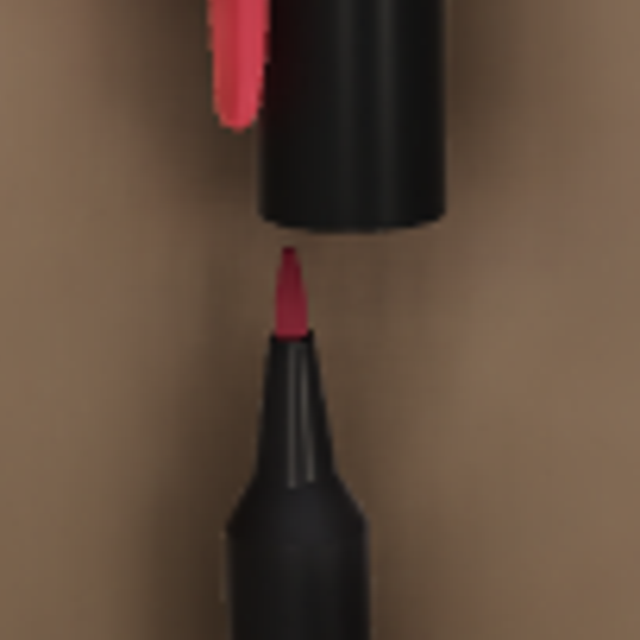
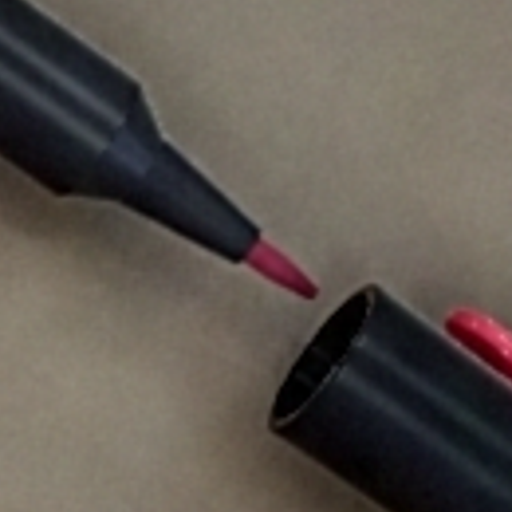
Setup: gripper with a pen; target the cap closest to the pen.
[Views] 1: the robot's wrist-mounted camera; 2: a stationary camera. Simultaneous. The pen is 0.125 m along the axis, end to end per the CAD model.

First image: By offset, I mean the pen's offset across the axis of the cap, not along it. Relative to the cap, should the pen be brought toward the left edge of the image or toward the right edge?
It should be brought toward the right edge.
